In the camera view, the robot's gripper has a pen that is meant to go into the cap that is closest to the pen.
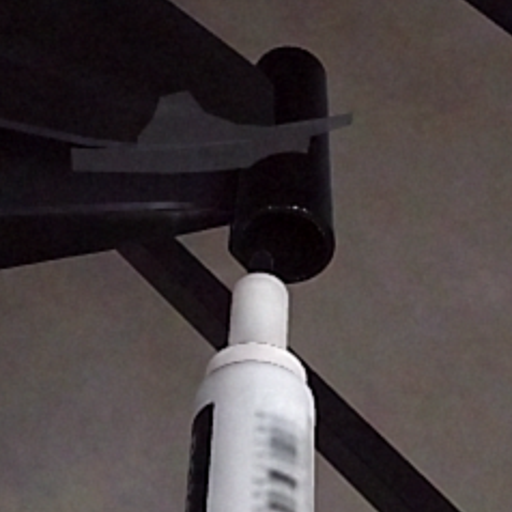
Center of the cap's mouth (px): (283, 246)
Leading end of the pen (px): (262, 253)
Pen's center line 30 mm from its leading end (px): (253, 421)
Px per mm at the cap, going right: 7.2
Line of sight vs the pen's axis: 42°
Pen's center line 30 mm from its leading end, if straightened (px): (253, 425)
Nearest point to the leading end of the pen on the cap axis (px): (283, 255)
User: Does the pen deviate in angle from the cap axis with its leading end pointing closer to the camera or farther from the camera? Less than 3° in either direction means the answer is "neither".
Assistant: neither
